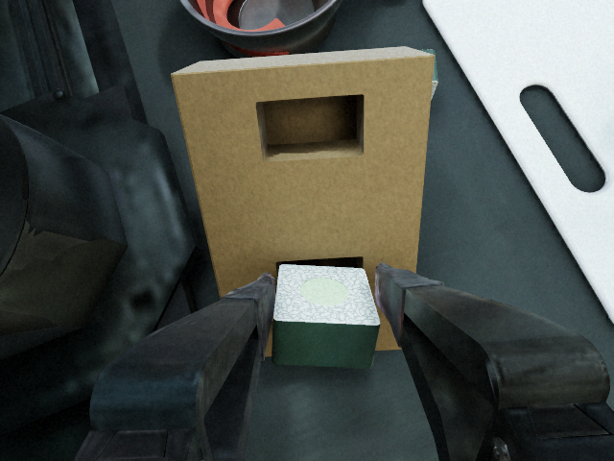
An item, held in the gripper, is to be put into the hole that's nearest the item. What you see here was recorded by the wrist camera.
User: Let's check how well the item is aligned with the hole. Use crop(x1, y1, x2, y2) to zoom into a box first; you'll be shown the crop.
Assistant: crop(240, 200, 400, 360)
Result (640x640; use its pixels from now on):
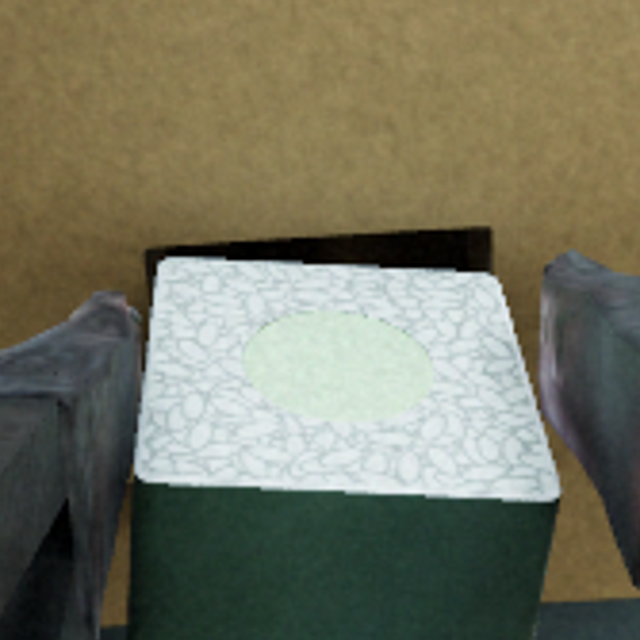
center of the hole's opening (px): (322, 319)
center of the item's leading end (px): (320, 344)
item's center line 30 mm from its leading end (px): (333, 529)
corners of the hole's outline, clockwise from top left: (142, 246), (492, 225), (491, 388), (162, 407)
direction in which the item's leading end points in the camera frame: [-0.01, -0.44, 0.90]
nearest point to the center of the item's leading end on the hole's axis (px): (322, 333)
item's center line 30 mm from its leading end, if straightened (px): (333, 541)
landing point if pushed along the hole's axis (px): (320, 330)
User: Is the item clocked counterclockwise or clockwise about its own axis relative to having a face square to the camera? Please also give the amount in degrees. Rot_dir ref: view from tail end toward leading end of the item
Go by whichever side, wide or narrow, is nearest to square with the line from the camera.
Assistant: clockwise, 8.1°
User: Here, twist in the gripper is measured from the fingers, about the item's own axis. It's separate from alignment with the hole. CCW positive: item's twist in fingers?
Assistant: -6.8°
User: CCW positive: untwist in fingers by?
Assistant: +6.8°
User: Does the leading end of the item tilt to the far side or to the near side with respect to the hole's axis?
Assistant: far side
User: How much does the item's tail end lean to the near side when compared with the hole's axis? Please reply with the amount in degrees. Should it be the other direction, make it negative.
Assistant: +2.9
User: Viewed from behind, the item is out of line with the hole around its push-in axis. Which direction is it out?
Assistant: Clockwise
